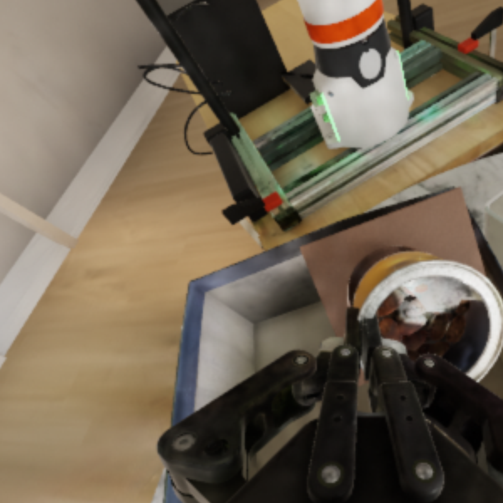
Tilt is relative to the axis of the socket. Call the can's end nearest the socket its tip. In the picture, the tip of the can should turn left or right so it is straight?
right

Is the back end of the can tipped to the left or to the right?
right

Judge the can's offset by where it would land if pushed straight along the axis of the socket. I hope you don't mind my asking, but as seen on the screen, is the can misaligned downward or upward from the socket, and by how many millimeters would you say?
Downward, 3.8 mm

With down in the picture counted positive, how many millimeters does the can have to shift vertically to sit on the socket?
-3.8 mm

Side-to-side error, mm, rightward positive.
5.1 mm

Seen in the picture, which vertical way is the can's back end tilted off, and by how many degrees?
Down, 6.1°

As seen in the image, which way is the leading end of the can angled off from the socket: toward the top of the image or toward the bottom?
top

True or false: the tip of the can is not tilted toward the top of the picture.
False
